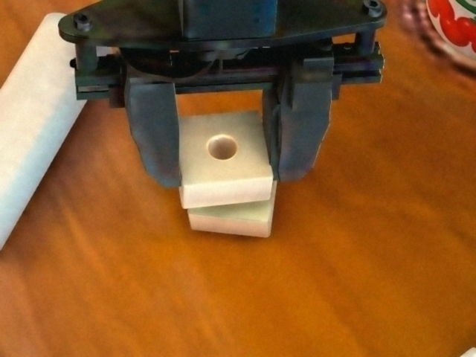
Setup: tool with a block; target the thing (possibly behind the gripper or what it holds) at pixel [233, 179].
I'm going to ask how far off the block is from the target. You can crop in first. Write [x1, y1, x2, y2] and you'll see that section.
[110, 70, 310, 270]
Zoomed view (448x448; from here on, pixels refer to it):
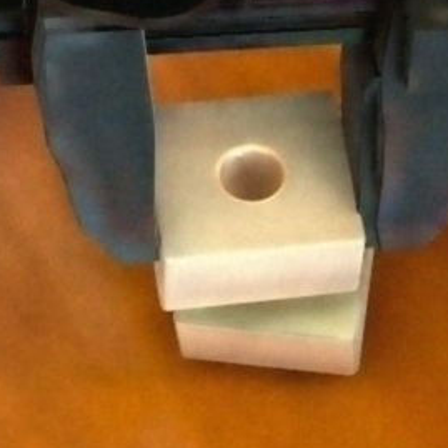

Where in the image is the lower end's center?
x=246, y=225

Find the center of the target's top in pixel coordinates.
x=276, y=246

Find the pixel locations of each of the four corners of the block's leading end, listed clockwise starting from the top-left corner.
x=136, y=159, x=327, y=141, x=359, y=292, x=161, y=313

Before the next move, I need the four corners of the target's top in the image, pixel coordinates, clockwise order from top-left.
x=198, y=153, x=378, y=171, x=356, y=342, x=170, y=322

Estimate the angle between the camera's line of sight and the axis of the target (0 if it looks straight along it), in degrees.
25.0°

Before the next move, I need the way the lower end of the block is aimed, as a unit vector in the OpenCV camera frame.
[-0.06, 0.56, 0.83]

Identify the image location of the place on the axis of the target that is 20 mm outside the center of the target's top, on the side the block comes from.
x=270, y=191

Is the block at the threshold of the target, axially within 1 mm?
No

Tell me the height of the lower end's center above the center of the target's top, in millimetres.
6.6 mm

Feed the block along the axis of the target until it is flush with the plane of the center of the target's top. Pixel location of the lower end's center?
x=248, y=242

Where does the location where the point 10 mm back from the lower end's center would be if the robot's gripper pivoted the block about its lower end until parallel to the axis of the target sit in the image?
x=243, y=197

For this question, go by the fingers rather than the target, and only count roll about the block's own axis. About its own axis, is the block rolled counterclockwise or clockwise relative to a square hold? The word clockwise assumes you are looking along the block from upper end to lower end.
Counterclockwise

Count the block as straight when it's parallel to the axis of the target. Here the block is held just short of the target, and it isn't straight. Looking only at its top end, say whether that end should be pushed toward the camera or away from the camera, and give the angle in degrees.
Toward the camera, 8.5°

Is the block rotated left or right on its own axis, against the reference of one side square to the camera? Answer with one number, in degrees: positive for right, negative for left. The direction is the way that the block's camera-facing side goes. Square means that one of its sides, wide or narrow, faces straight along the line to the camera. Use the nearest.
12.5

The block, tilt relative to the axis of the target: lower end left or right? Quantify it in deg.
Left, 6.6°

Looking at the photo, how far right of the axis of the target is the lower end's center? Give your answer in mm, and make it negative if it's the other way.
-4.3

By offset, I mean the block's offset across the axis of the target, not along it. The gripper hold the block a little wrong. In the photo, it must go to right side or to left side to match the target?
Right side

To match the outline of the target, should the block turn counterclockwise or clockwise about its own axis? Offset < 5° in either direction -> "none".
Clockwise

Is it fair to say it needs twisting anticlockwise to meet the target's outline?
No

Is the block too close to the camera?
No.

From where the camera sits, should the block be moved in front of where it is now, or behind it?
in front
